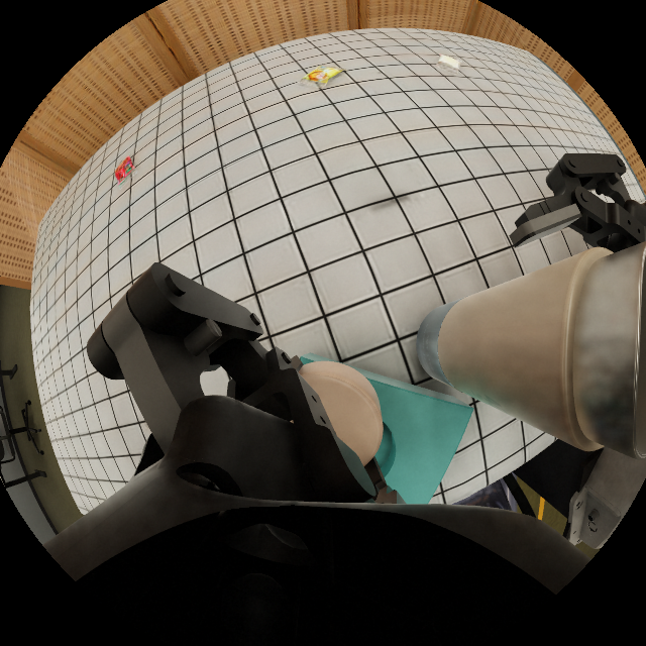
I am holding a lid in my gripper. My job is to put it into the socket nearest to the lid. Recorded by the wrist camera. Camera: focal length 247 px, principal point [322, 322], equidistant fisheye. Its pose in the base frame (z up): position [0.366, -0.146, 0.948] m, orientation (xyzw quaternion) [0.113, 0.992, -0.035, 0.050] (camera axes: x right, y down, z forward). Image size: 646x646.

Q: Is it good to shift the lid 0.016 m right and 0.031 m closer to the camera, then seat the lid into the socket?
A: No. That move goes the wrong way. Tilt the lid's tail end 8 degrees closer to the camera, pivoting on its leading end. Shift the lid 0.016 m right and 0.031 m farther from the camera. Then push it straight in.
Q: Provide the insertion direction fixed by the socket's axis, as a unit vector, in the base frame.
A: [0.00, 0.00, -1.00]
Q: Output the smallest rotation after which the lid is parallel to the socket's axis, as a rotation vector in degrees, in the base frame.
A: [7, -4, 0]
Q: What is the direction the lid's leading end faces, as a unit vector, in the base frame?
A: [-0.08, -0.12, -0.99]
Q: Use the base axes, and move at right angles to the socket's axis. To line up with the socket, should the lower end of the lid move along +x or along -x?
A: -x
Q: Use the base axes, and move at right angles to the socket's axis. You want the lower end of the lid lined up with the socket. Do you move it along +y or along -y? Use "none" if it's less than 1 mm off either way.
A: +y
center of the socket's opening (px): [345, 454]
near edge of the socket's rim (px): [352, 407]
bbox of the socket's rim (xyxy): [295, 407, 395, 493]
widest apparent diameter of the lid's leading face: 105 px
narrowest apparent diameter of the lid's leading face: 93 px
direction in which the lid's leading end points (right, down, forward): [0.15, -0.08, 0.99]
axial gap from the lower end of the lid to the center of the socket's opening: 0.009 m
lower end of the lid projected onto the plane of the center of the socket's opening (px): [327, 408]
